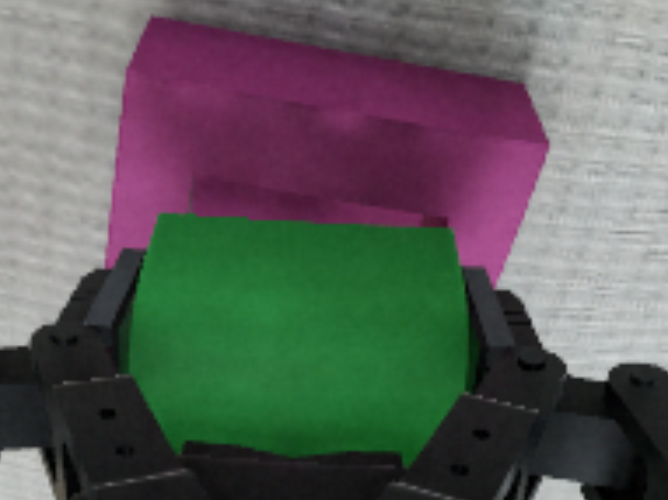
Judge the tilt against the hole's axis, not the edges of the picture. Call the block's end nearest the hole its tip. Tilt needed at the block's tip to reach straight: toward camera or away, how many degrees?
Toward, 2°

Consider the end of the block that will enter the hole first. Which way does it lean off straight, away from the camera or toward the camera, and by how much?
Away from the camera, 2°

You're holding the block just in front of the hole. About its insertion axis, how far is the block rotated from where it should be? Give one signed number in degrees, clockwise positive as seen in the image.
-8°

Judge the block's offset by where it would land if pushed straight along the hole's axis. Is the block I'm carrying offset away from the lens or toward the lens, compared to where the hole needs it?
It's offset toward the lens.

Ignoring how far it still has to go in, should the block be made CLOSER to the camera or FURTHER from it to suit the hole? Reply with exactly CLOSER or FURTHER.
FURTHER
